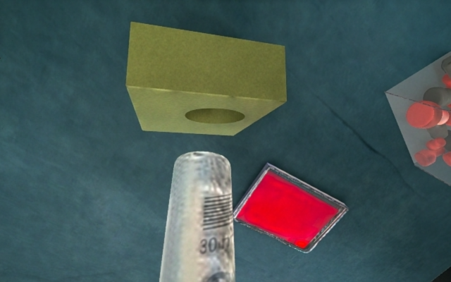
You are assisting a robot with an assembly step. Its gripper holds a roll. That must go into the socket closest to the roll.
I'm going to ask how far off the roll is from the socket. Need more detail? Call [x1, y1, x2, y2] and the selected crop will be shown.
[110, 42, 350, 282]
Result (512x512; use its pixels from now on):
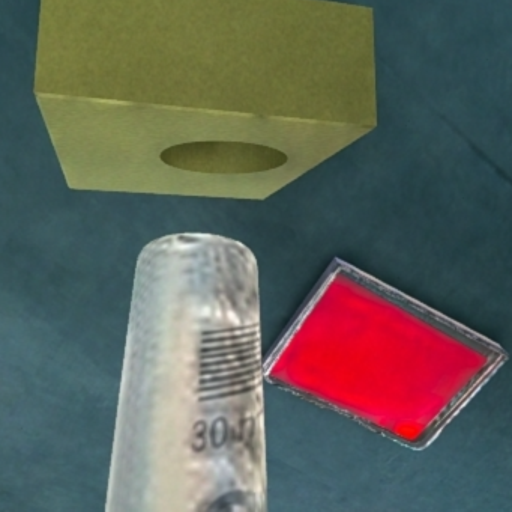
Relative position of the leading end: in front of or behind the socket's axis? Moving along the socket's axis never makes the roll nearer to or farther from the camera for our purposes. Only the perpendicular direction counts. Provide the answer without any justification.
Behind
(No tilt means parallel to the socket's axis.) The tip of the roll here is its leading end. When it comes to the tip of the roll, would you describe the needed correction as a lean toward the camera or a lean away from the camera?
Toward
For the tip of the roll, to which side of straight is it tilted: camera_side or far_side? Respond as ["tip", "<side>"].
["tip", "far_side"]
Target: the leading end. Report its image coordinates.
(197, 258)
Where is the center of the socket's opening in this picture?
(223, 159)
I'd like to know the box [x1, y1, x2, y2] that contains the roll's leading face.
[139, 230, 255, 282]
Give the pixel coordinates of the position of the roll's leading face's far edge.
(198, 282)
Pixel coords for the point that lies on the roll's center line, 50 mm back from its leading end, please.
(190, 440)
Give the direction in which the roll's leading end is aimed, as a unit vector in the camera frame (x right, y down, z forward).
[-0.01, -0.85, 0.53]
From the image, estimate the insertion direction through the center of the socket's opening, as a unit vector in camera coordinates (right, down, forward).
[0.01, -0.99, 0.17]
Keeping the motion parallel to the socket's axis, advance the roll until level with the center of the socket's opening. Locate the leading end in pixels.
(199, 163)
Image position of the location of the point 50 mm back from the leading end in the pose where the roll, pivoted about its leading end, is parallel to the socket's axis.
(193, 436)
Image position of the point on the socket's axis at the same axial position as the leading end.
(222, 257)
